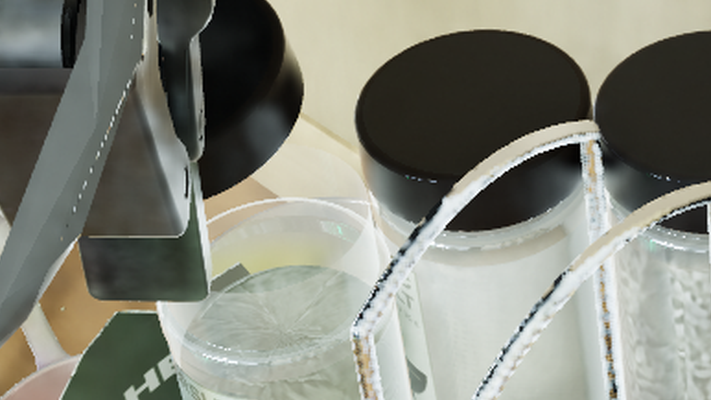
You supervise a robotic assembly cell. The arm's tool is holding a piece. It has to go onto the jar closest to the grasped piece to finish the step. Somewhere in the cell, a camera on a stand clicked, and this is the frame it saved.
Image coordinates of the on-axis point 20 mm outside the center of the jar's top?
(254, 192)
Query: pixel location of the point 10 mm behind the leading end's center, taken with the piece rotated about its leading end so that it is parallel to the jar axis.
(172, 70)
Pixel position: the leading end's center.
(183, 114)
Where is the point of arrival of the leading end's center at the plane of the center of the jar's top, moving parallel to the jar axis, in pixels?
(216, 250)
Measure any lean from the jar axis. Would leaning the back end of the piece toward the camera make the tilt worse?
Yes
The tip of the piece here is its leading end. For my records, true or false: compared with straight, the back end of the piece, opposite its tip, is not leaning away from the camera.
True
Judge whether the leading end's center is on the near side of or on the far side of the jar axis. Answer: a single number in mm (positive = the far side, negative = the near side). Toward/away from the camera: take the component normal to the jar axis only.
9.8
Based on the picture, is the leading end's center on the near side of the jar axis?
No
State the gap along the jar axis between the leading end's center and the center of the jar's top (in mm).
33.2
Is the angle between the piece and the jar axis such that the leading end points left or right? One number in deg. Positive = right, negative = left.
8
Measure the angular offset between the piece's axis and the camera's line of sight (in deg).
47
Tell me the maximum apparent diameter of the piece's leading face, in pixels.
253
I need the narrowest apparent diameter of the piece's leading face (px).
171
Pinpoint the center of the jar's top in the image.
(272, 273)
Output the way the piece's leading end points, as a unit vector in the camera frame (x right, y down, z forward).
[0.24, 0.63, 0.74]
